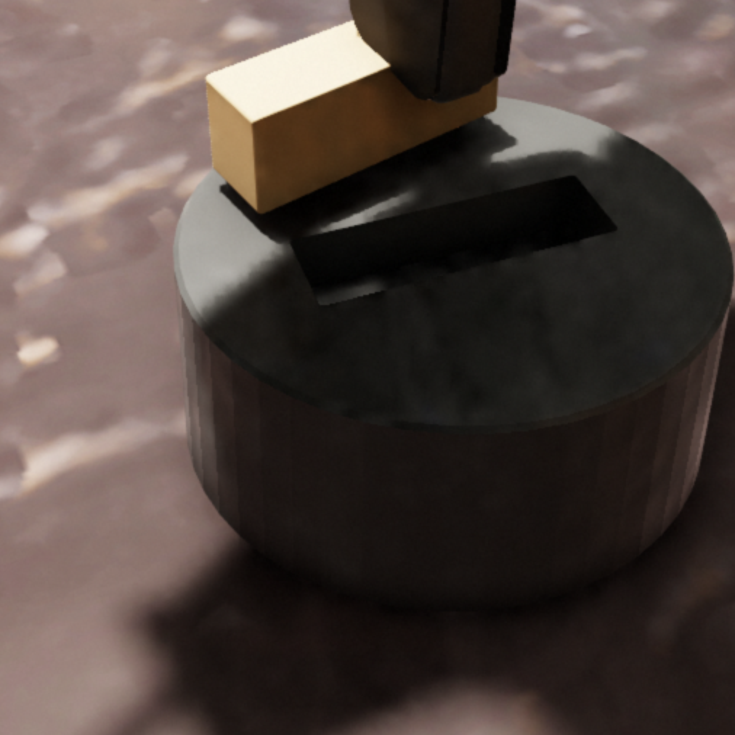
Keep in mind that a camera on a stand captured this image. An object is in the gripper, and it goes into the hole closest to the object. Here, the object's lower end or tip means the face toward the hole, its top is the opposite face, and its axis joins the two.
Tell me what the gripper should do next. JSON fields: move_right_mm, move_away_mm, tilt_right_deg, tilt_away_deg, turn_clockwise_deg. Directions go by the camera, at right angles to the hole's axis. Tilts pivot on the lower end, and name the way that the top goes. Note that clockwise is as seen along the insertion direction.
{"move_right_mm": 13.4, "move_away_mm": -17.6, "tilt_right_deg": 1, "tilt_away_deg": 1, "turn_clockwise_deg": 15}

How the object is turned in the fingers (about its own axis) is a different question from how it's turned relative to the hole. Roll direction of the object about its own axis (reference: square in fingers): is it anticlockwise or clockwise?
anticlockwise

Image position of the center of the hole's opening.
x=455, y=236

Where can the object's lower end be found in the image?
x=359, y=139

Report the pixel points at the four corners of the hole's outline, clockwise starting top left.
x=281, y=242, x=574, y=174, x=624, y=230, x=320, y=306

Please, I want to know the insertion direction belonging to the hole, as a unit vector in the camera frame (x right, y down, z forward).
[-0.05, 0.80, 0.59]

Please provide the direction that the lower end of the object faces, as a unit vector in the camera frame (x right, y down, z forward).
[-0.03, 0.80, 0.60]

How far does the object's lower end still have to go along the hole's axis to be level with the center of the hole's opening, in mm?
3.1 mm

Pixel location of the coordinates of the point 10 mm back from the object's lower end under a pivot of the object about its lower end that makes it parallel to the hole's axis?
x=359, y=77
